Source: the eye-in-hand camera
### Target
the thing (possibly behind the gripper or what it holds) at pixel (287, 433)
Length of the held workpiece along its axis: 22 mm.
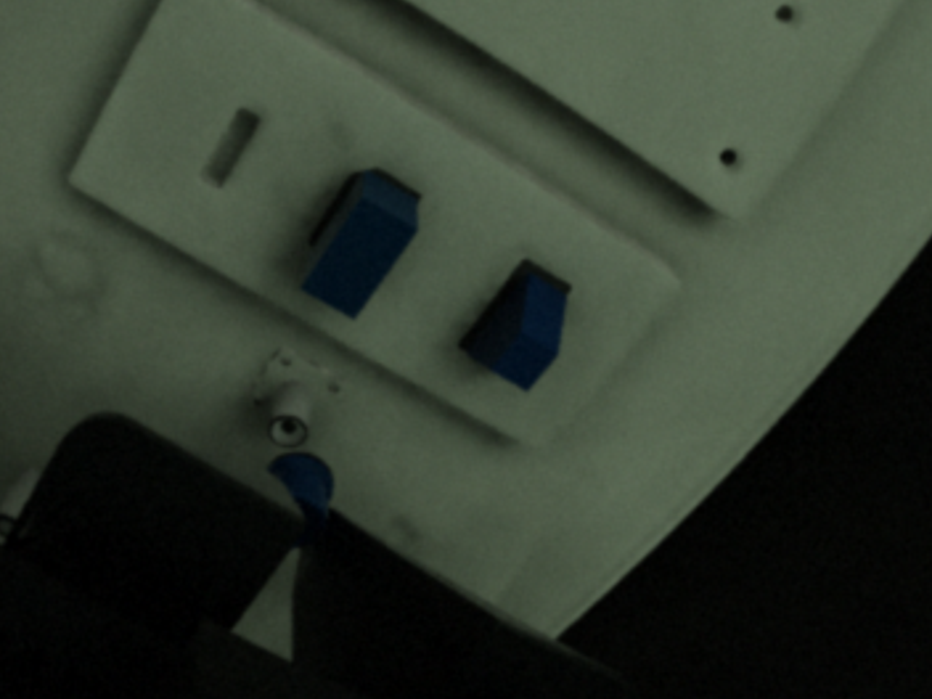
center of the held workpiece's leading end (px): [299, 480]
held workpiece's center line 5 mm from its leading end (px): [296, 493]
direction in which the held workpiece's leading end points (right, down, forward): [0.09, -0.28, 0.96]
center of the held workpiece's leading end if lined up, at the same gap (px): [282, 457]
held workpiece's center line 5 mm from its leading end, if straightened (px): [296, 495]
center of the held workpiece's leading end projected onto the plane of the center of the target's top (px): [303, 455]

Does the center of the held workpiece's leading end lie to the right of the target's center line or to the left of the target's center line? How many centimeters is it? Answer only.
0.4 cm right

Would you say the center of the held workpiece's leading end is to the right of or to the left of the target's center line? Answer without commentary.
right

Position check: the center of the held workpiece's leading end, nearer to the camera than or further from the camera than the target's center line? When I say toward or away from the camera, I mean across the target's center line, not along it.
further

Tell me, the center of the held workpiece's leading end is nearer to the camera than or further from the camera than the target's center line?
further
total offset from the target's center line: 0.7 cm
